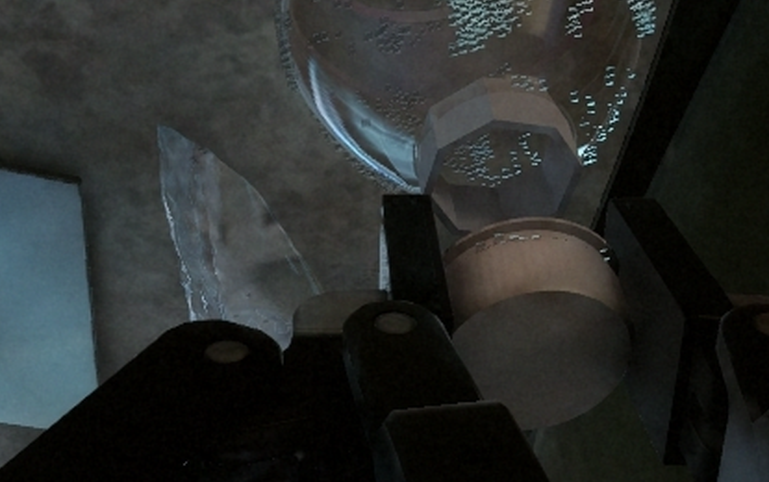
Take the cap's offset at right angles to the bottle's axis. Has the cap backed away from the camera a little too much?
Yes
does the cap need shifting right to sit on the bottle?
yes
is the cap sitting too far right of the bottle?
no
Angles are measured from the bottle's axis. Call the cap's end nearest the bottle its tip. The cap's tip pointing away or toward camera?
away
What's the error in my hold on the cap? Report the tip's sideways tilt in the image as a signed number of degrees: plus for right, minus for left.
-2°
